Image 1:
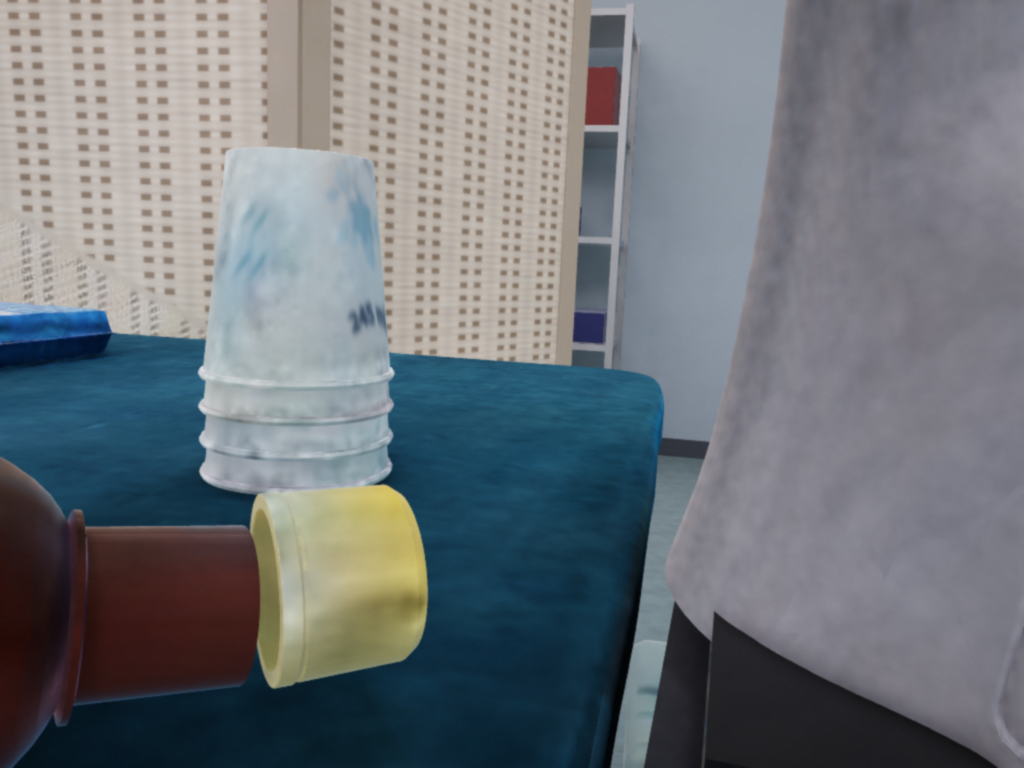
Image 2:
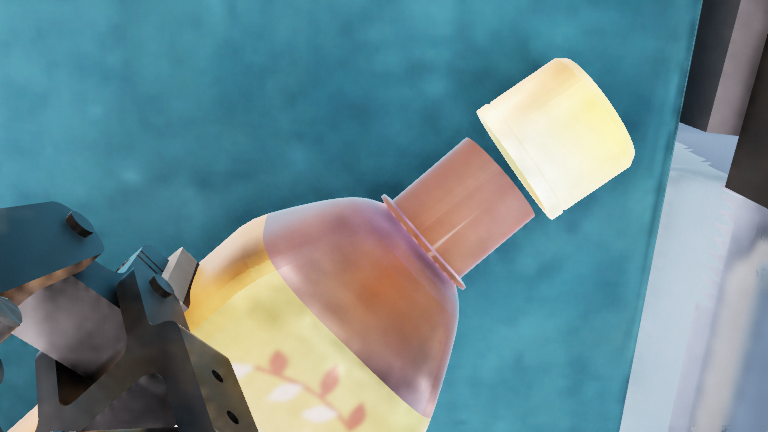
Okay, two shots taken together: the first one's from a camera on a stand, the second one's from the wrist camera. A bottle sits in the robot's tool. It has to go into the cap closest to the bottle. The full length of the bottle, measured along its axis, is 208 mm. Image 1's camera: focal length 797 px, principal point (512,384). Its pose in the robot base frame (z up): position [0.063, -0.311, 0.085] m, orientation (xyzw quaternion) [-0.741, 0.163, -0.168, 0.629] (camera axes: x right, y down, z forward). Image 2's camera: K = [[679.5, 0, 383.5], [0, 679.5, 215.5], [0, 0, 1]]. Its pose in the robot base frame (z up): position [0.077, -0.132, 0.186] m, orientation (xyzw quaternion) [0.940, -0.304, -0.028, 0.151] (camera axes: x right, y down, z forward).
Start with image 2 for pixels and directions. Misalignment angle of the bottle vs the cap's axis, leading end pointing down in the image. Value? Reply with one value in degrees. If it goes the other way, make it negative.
-7
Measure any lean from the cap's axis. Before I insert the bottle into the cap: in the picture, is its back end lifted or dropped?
Dropped
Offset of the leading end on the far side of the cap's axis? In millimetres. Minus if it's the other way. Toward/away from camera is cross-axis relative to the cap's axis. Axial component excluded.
1.8
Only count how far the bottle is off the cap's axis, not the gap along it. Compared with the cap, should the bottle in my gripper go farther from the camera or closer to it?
It should go closer to the camera.
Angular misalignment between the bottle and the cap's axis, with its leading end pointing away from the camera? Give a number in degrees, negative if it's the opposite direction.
5
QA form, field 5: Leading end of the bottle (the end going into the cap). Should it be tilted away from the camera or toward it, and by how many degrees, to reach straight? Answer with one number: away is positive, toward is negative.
-5°
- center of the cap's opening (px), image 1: (264,588)
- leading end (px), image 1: (239,603)
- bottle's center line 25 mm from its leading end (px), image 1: (62,616)
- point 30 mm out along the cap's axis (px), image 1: (53,619)
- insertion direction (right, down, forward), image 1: [0.89, -0.03, 0.45]
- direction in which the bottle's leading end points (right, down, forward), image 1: [0.84, 0.08, 0.54]
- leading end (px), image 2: (500,176)
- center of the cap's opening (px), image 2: (513,165)
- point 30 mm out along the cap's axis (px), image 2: (409,236)
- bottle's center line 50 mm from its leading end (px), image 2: (344,311)
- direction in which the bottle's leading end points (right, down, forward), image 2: [0.75, -0.66, -0.05]
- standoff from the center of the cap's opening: 4.0 mm
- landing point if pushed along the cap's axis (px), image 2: (514,166)
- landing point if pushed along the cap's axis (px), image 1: (265,600)
